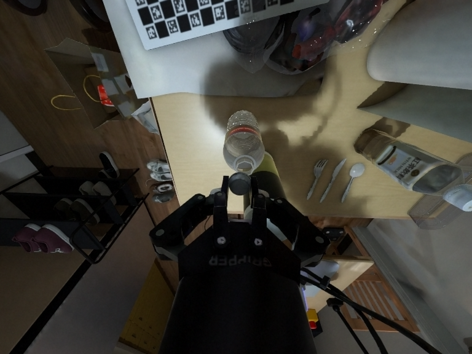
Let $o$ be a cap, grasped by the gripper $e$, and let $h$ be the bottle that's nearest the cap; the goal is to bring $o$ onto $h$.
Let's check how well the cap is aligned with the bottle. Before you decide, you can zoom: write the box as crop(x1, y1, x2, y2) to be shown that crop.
crop(180, 110, 280, 210)
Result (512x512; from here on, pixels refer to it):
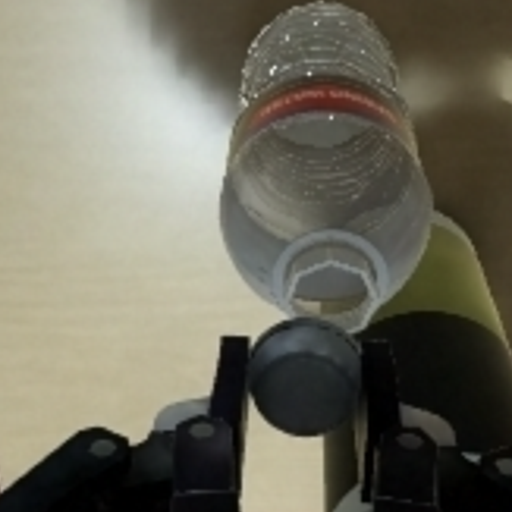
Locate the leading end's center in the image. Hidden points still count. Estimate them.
(306, 369)
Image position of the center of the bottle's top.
(330, 301)
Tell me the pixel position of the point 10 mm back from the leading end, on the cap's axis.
(305, 392)
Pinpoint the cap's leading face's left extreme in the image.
(246, 370)
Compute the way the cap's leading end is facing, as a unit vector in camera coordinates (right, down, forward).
[0.03, -0.51, 0.86]
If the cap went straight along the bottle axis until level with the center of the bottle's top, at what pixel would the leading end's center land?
(306, 334)
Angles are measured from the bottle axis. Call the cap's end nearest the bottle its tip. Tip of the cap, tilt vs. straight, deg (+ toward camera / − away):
-5°
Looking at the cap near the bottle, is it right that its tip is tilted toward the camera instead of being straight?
No
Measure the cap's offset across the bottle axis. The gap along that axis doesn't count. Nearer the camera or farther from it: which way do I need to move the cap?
Nearer the camera.
